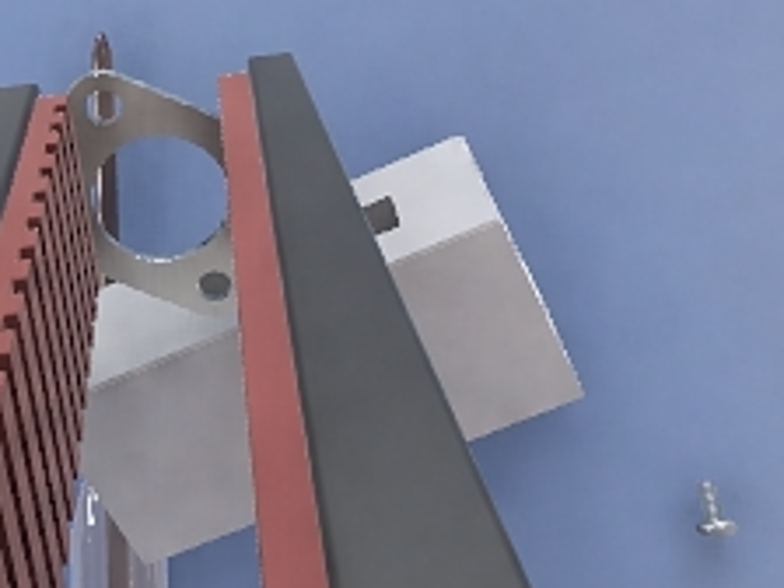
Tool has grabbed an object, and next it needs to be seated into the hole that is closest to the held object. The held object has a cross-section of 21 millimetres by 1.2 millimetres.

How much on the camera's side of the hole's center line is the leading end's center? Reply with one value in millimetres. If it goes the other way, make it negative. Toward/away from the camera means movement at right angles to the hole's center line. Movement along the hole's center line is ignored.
7
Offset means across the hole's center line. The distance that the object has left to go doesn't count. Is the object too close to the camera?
Yes.
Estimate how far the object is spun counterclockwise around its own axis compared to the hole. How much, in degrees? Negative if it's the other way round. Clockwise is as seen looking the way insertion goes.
2
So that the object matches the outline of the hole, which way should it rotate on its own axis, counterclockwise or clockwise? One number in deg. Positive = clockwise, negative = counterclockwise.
2
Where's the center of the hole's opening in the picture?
(289, 254)
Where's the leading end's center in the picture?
(231, 310)
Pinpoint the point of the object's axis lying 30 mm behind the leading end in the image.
(85, 77)
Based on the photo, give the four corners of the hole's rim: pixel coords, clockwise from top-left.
(186, 281), (391, 194), (401, 225), (186, 316)
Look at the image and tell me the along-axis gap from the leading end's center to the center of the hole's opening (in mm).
3 mm
